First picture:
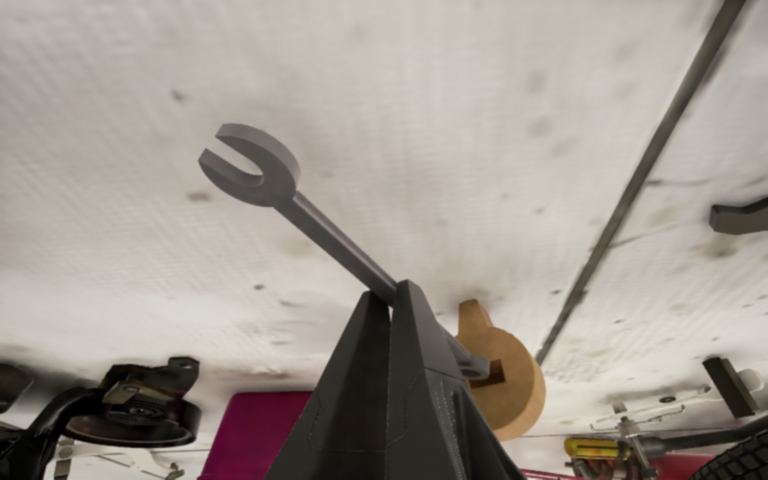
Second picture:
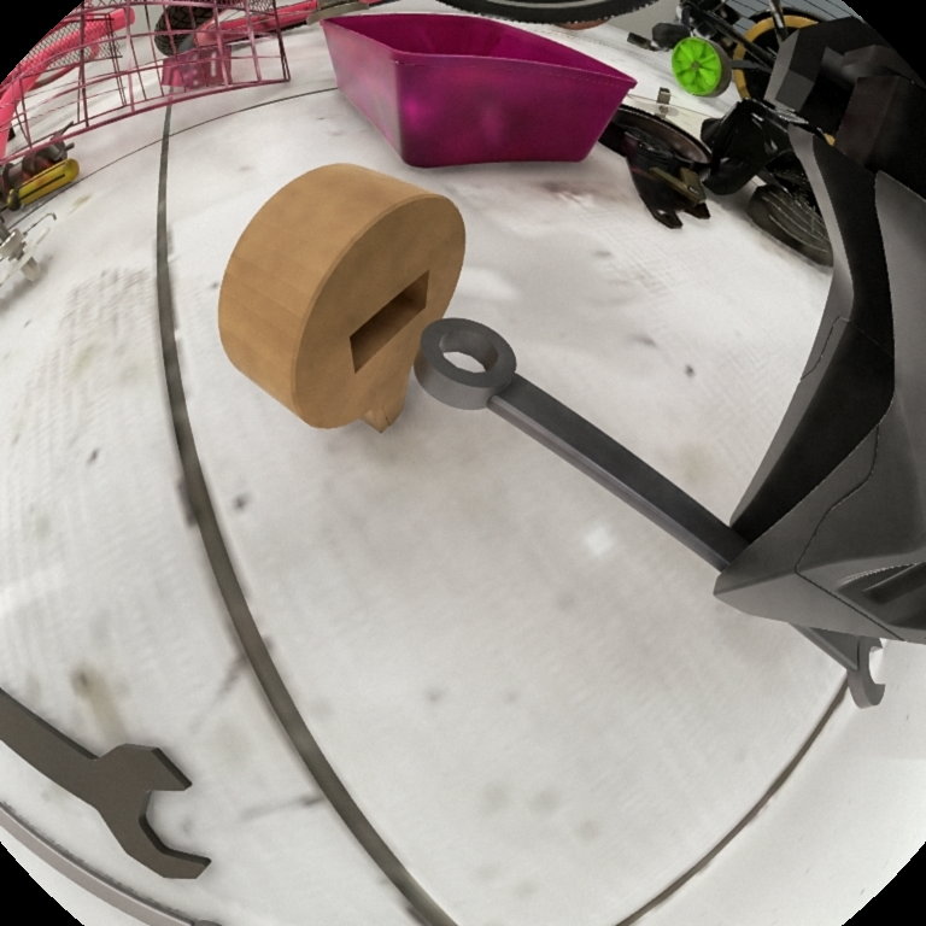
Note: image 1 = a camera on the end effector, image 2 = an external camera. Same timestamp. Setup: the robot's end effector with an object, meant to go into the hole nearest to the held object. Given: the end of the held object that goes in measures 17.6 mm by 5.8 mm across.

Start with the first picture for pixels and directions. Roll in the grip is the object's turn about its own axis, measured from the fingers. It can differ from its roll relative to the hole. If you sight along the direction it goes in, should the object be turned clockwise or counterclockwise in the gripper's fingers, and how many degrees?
Counterclockwise, 8 degrees

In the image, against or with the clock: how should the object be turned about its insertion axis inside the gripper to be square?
against the clock

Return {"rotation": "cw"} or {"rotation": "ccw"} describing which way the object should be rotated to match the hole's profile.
{"rotation": "ccw"}

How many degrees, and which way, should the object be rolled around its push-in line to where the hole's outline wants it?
13° counterclockwise.

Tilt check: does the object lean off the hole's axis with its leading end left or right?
Right

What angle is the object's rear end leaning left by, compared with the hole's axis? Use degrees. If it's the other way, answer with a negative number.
2

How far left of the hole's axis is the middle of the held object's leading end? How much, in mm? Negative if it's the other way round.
-1

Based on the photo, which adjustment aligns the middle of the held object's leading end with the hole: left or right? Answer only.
Left

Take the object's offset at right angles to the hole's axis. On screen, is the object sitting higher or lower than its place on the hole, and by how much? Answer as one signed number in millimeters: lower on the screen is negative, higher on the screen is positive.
-2 mm

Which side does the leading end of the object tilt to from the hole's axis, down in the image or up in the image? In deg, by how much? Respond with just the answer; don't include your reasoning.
2° down

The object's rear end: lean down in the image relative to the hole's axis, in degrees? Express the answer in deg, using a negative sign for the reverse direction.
-2

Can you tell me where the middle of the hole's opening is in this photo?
(480, 375)

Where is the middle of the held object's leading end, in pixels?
(476, 373)

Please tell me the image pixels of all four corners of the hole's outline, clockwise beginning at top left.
(456, 369), (500, 358), (505, 381), (460, 391)

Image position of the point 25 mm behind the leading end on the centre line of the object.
(454, 353)

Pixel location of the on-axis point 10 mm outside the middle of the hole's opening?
(472, 368)

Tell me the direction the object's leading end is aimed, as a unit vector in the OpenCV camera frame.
[0.54, 0.56, 0.62]

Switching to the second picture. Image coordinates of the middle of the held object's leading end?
(424, 336)

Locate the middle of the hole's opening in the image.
(392, 319)

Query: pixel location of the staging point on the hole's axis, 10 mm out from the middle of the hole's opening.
(433, 343)

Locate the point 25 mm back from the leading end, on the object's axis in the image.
(542, 410)

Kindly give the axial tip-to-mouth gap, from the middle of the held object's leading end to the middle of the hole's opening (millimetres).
9

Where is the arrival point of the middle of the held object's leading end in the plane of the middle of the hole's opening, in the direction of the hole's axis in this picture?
(388, 315)

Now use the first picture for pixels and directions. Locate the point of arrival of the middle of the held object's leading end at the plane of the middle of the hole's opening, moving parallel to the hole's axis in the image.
(483, 379)
